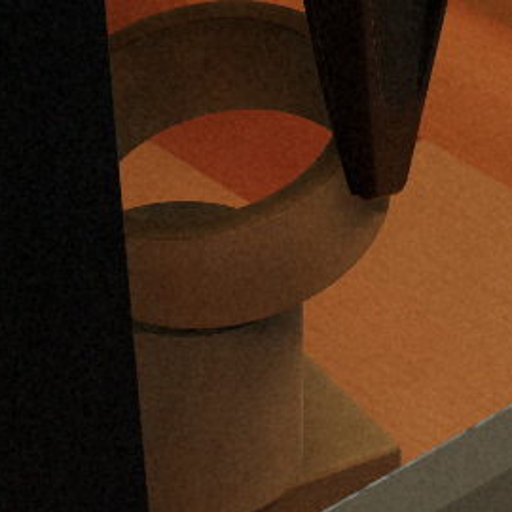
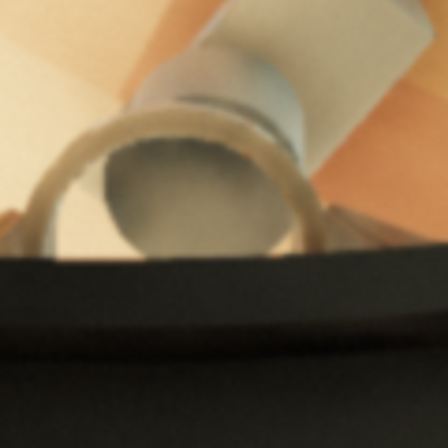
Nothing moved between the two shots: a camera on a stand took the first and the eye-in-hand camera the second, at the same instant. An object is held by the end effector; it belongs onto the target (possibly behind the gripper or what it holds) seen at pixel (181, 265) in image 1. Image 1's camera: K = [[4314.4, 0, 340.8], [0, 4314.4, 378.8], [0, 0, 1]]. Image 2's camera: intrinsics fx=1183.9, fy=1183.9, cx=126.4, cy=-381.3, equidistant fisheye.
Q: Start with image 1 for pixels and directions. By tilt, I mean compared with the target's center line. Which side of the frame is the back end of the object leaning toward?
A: Left
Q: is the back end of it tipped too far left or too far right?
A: left
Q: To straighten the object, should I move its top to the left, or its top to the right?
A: Top to the right
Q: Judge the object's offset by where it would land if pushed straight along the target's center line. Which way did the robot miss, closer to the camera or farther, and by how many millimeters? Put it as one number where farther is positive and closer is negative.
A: +4 mm
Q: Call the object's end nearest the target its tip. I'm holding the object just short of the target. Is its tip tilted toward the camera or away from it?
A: Away from the camera.
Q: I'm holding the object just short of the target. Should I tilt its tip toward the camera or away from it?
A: Toward the camera.
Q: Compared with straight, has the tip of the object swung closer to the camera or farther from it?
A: farther
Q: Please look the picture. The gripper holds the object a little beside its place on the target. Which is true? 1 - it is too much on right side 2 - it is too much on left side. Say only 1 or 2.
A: 1
